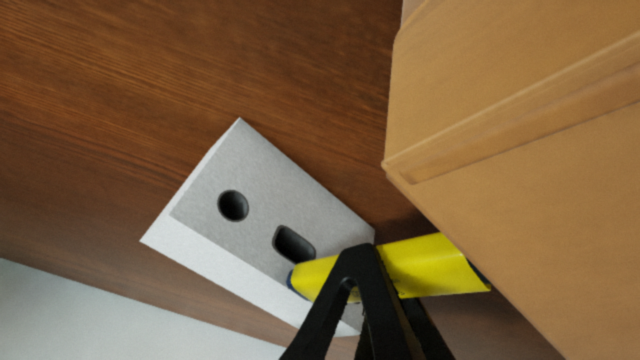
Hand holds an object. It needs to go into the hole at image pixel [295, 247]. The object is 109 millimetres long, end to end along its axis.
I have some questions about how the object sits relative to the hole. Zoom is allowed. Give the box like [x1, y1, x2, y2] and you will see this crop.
[200, 60, 500, 360]
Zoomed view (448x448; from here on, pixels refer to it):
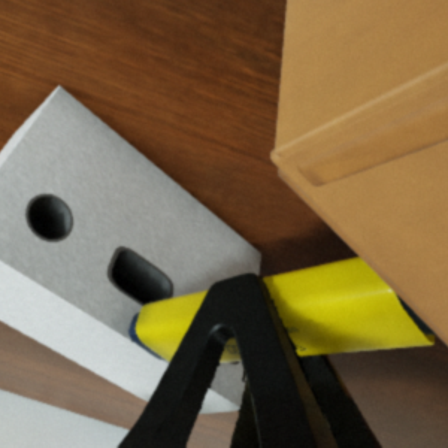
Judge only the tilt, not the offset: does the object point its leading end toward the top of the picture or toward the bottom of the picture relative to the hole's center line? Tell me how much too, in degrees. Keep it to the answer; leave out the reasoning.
Up, 5°
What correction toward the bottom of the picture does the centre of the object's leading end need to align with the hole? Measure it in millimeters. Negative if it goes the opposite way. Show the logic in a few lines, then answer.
Leading end at (147, 337), hole at (142, 280)
Gap along the axis ≈ 4.6 mm
Pushed straight in, it lands at (138, 339)
Its miss has a component of 54.8 px toward the bottom of the picture
Scale that way ≈ 2.99 px/mm
Offset = 54.8 / 2.99 = 18.3 mm
=> -18.3
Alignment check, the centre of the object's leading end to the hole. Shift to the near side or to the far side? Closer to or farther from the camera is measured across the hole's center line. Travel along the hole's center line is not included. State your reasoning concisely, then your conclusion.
Leading end at (147, 337), hole at (142, 280)
Gap along the axis ≈ 4.6 mm
Pushed straight in, it lands at (138, 339)
Its miss has a component of 20.0 px to the near side
Scale that way ≈ 2.26 px/mm
Offset = 20.0 / 2.26 = 8.8 mm
=> Far side
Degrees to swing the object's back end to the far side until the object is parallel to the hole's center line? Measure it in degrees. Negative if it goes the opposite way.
-5
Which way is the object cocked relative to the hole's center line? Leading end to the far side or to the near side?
Near side
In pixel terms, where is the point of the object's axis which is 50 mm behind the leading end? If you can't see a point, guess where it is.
(282, 317)
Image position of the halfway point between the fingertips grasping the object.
(265, 312)
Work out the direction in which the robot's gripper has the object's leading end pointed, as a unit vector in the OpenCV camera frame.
[-0.74, 0.32, 0.59]
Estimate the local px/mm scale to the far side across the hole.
2.1
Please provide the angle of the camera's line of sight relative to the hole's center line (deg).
41°
